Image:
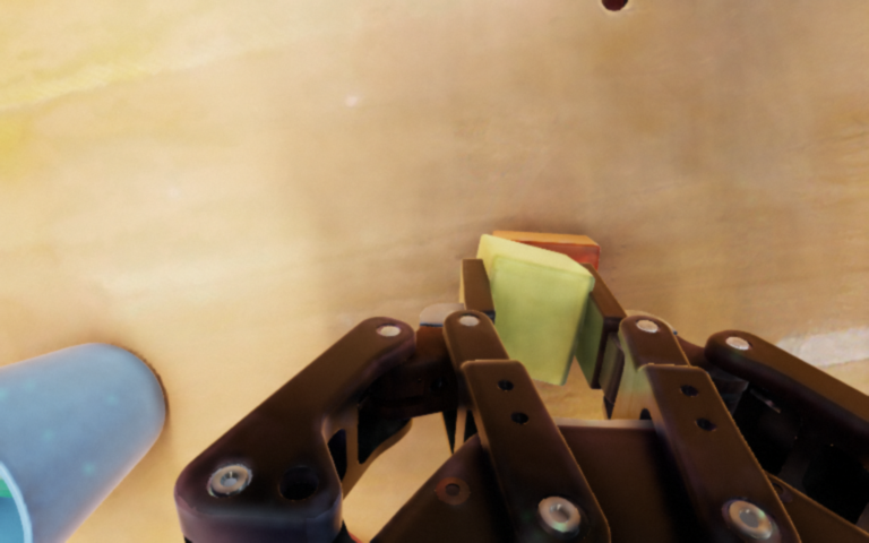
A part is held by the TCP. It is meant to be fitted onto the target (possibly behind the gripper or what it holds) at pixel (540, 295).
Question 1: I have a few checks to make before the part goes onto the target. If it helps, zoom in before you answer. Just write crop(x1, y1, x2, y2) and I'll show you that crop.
crop(360, 130, 650, 420)
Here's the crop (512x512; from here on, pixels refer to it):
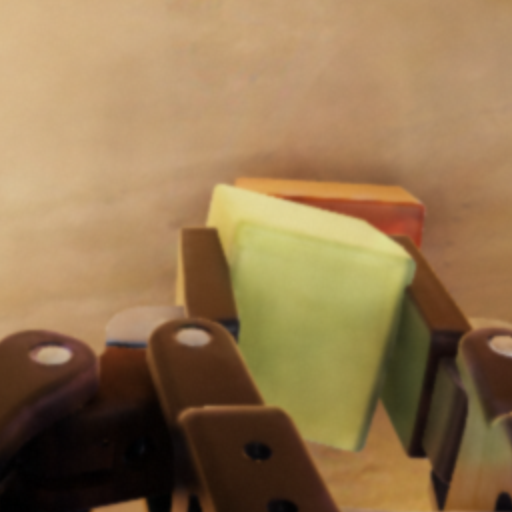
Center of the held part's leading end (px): [271, 283]
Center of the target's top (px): [319, 292]
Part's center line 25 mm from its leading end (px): [281, 327]
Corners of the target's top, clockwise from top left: [229, 191], [427, 203], [407, 390], [217, 375]
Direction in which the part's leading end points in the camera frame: [0.08, -0.25, 0.97]
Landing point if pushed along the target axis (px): [270, 278]
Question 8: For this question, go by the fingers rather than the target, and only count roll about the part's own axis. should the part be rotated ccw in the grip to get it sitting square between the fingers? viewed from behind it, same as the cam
yes
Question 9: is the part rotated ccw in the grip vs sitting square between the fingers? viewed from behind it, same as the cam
no
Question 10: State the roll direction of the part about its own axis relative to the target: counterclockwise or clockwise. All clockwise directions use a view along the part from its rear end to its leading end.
Clockwise
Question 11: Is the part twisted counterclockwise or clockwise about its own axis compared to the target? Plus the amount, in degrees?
Clockwise, 9°
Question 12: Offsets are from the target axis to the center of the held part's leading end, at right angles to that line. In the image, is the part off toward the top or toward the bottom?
Top
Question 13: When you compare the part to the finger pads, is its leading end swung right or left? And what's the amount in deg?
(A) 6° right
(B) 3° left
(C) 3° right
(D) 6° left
A
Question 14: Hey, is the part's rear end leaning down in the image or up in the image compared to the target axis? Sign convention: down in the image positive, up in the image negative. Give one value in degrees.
4
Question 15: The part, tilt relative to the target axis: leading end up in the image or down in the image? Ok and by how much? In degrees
Up, 4°
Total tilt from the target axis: 4°
